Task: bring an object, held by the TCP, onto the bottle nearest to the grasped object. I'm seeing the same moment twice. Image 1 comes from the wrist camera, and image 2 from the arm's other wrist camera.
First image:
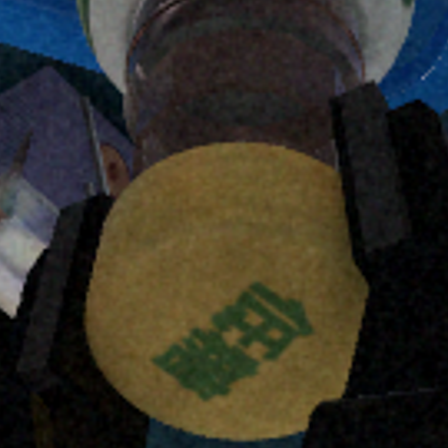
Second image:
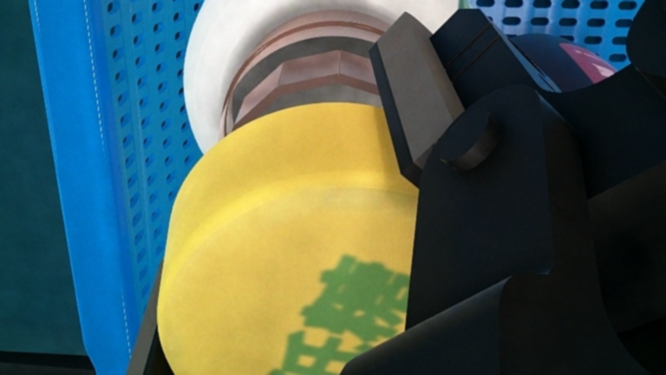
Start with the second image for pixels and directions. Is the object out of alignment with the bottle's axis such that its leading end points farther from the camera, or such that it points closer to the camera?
Closer
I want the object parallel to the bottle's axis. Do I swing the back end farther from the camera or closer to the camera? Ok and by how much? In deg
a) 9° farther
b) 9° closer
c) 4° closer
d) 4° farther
b
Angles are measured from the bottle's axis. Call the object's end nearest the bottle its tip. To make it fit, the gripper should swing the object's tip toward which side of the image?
Right
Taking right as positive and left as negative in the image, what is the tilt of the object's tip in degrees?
-6°
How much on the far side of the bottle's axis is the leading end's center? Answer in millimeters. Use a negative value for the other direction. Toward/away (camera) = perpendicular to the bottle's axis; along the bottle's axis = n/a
-0.5
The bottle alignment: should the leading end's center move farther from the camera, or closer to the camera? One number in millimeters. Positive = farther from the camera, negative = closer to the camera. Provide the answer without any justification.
+0.5
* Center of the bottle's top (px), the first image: [243, 169]
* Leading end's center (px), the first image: [243, 262]
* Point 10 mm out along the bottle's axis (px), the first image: [242, 216]
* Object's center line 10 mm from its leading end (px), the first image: [239, 308]
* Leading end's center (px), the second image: [328, 241]
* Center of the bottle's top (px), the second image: [333, 185]
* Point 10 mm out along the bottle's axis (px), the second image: [332, 215]
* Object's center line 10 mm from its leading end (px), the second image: [335, 293]
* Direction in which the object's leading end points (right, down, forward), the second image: [-0.08, -0.56, 0.83]
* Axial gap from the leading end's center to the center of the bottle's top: 18.4 mm
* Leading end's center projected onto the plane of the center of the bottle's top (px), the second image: [331, 182]
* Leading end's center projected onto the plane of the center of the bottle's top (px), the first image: [244, 172]
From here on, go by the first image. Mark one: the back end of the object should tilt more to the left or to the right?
right
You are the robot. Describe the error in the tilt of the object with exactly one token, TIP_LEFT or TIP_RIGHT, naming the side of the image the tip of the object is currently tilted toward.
TIP_RIGHT
